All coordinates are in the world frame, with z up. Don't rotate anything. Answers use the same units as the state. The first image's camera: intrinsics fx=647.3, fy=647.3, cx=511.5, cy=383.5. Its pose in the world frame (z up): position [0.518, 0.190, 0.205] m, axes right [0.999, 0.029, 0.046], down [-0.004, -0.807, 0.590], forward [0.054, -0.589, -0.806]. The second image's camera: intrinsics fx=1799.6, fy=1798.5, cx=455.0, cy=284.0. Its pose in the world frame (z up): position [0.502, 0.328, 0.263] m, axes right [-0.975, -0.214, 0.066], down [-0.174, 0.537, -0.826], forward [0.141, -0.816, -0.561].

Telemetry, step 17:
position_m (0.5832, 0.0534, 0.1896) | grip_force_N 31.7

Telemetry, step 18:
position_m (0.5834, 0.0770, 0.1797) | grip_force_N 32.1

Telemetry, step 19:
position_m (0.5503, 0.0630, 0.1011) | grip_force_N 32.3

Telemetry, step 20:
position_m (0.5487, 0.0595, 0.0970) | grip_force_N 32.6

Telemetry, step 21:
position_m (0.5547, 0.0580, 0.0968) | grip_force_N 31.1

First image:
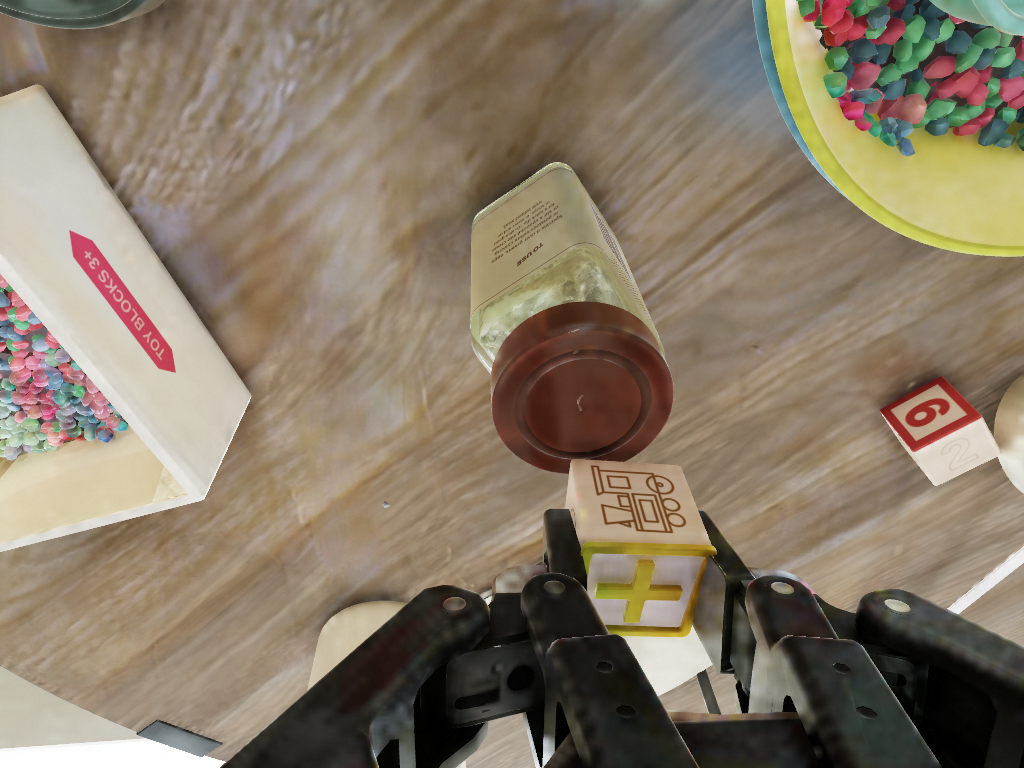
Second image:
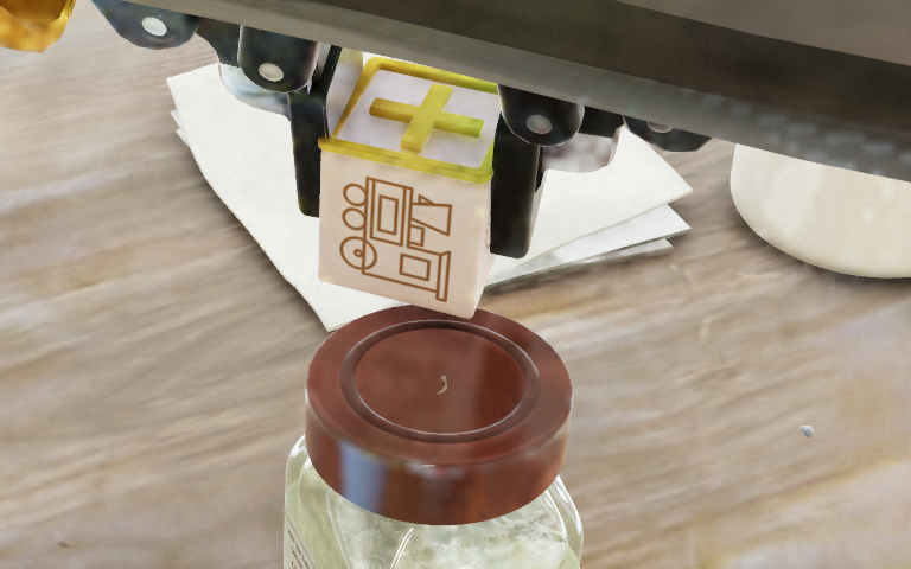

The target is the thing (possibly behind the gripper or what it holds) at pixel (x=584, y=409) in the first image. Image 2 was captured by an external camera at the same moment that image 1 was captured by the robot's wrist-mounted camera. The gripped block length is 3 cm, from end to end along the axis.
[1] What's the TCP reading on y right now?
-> 0.0580 m
